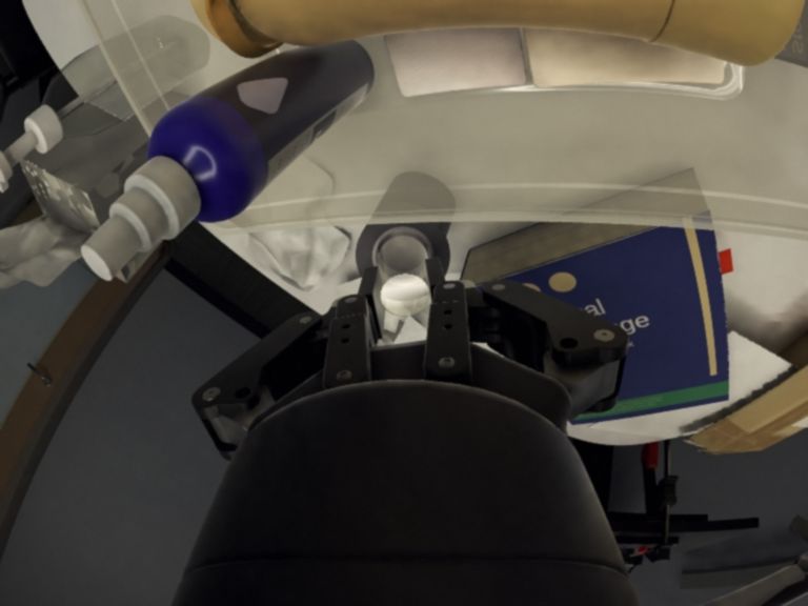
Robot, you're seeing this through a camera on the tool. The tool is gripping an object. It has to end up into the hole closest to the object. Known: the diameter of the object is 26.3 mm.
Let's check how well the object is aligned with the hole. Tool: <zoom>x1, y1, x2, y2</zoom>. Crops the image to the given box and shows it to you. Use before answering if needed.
<zoom>340, 200, 460, 320</zoom>
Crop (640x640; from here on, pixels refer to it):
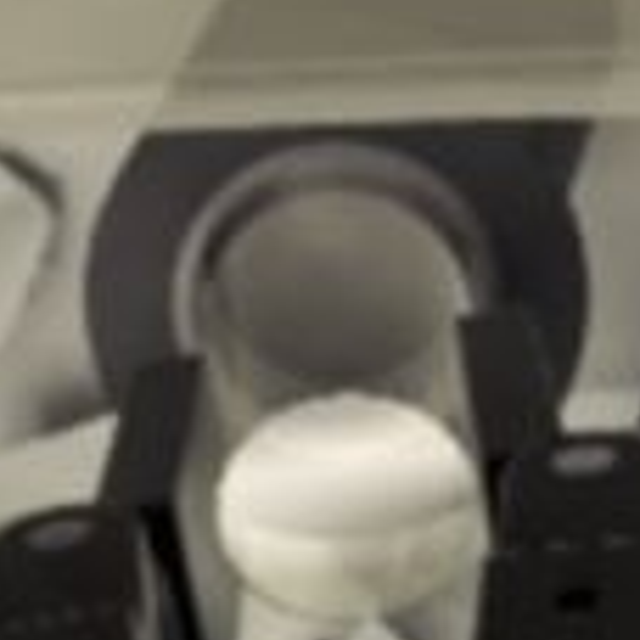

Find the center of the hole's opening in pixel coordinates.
[336, 304]

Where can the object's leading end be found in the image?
[336, 312]

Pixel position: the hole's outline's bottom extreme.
[336, 444]

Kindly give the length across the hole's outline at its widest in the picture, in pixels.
294

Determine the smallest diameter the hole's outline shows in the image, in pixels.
282

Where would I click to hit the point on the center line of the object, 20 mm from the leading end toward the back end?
[342, 405]

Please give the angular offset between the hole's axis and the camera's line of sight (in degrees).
14

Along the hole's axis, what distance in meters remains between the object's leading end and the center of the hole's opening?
Can't tell exactly from nearly end-on: roughly 0.0000 to 0.0140 m. A look from the side would help.

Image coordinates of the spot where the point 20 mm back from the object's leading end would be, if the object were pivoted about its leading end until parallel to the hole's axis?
[336, 365]

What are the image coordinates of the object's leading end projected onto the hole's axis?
[336, 315]

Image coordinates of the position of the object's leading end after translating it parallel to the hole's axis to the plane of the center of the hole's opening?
[336, 301]

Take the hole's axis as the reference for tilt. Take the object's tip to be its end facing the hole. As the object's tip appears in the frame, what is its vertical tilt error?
Tip tilted up

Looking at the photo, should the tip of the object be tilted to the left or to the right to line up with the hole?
To the right.

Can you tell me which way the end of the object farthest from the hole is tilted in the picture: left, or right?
Right

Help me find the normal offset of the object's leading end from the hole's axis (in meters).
0.0003
